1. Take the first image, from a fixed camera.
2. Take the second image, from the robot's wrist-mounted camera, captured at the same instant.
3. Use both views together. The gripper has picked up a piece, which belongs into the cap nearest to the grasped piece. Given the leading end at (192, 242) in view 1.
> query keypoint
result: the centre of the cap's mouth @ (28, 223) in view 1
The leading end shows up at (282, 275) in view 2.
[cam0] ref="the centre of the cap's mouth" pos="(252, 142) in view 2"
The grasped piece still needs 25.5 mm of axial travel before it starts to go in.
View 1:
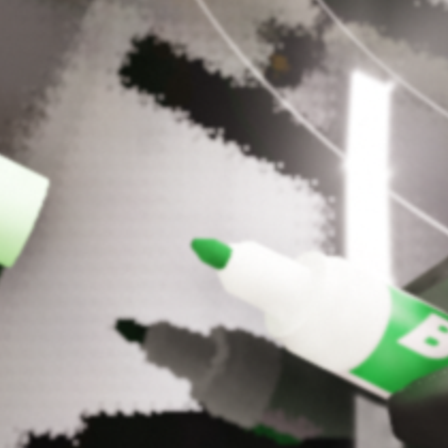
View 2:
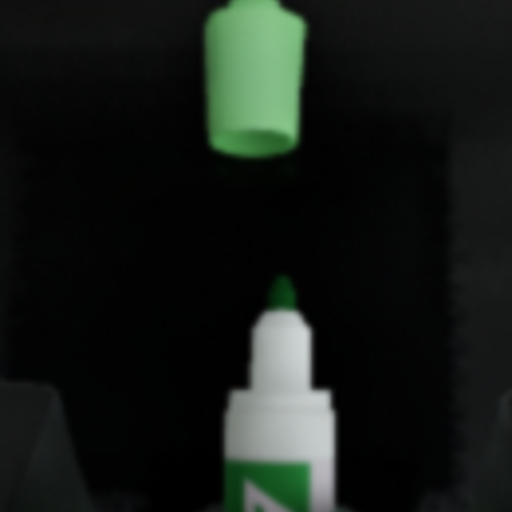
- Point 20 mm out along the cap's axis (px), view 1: (139, 273)
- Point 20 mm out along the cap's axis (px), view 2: (250, 252)
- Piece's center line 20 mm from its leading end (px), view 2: (280, 396)
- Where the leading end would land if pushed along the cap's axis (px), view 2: (282, 131)
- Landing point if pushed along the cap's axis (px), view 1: (49, 178)

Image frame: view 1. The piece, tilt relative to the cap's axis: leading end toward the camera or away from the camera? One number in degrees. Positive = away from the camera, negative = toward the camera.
-3

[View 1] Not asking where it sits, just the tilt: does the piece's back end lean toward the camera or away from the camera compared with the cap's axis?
Away

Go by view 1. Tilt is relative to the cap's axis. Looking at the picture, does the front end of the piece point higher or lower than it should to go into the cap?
higher

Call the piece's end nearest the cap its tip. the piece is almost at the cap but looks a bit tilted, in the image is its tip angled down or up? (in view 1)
its tip is angled up.

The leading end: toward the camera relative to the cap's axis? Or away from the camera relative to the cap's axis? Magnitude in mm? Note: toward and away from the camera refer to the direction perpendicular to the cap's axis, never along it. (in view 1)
1.5 mm toward

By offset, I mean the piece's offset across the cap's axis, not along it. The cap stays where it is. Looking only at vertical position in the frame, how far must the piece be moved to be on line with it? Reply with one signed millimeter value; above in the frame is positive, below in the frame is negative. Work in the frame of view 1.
-8.1 mm

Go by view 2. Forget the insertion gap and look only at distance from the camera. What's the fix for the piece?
Move it away from the camera.

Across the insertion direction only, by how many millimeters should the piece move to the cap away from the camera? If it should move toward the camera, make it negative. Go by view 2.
+6.3 mm
